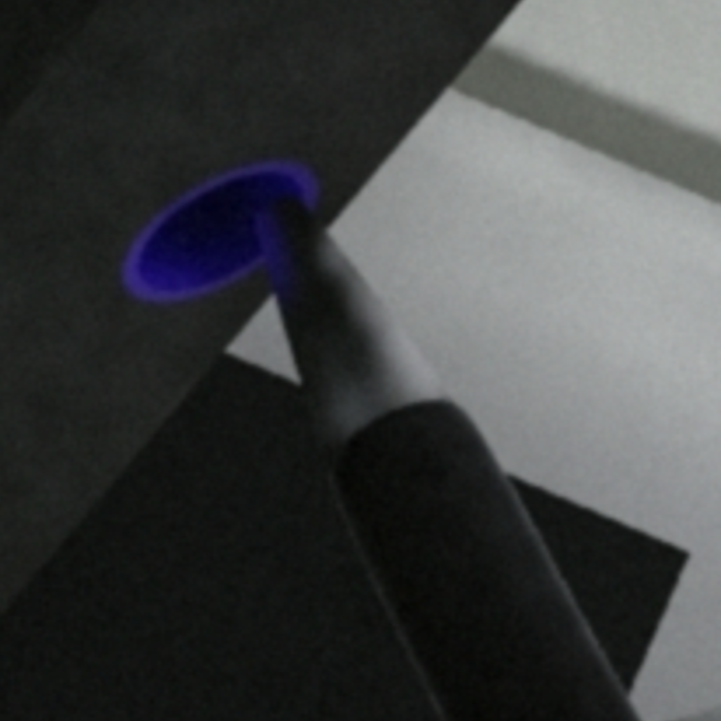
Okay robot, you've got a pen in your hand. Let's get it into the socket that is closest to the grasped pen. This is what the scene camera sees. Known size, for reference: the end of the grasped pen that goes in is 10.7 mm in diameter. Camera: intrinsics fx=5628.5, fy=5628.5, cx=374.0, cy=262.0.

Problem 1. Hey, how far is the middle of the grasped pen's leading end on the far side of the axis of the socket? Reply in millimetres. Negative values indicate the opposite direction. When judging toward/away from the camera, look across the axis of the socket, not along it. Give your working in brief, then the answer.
Leading end at (277,210), socket at (220,232)
Gap along the axis ≈ 2.8 mm
Pushed straight in, it lands at (258,178)
Its miss has a component of 27.3 px toward the camera
Scale that way ≈ 6.96 px/mm
Offset = 27.3 / 6.96 = 3.9 mm
Answer: -3.9
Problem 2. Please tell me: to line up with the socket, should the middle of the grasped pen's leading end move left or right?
left
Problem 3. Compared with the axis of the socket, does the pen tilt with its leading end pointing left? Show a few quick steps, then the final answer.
Leading end at (277,210)
30 mm back along its center line: (469,584)
If it were straight, that would be at (494,574)
The difference has a component of 26.6 px left
At about 15.85 px/mm, that's 26.6 / 15.85 = 1.7 mm
Its back end leans asin(1.7 / 30) = 3° that way, so its leading end points right
Answer: no
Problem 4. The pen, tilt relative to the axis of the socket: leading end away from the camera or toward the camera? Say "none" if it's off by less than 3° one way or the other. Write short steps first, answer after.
Leading end at (277,210)
30 mm back along its center line: (469,584)
If it were straight, that would be at (494,574)
The difference has a component of 3.7 px toward the camera
At about 6.16 px/mm, that's 3.7 / 6.16 = 0.6 mm
Its back end leans asin(0.6 / 30) = 1° that way, so its leading end points away from the camera
Answer: none
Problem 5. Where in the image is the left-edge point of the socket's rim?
(141,279)
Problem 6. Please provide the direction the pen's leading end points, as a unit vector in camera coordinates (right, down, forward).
[-0.41, -0.79, 0.46]
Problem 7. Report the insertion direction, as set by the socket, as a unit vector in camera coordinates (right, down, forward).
[-0.46, -0.77, 0.44]
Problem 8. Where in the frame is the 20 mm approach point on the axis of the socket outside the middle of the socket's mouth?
(360,468)
